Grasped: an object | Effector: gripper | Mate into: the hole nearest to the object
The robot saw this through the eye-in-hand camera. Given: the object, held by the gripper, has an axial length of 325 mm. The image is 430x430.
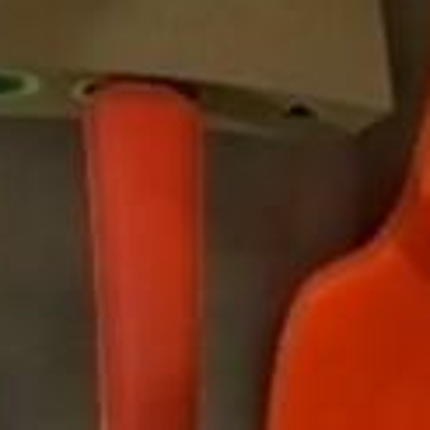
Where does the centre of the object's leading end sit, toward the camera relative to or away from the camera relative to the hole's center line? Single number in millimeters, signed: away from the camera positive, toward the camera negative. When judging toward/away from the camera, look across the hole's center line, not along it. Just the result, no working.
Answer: -7
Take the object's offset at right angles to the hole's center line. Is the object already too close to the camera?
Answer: Yes
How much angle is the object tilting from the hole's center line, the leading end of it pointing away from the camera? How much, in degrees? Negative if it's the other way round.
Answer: 6
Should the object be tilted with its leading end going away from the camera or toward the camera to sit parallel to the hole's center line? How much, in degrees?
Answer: toward, 6°
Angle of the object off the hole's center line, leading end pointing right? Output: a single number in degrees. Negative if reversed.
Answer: 1
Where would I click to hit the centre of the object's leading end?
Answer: [141, 89]
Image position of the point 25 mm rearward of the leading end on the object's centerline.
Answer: [146, 217]
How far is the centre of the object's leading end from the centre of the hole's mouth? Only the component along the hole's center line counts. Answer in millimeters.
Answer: 2 mm
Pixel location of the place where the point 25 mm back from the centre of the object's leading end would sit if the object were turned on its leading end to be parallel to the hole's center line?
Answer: [149, 221]
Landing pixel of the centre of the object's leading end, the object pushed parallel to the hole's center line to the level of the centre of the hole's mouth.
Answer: [141, 78]
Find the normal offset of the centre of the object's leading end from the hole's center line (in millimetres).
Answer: 7 mm
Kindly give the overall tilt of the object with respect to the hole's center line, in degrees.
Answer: 6°
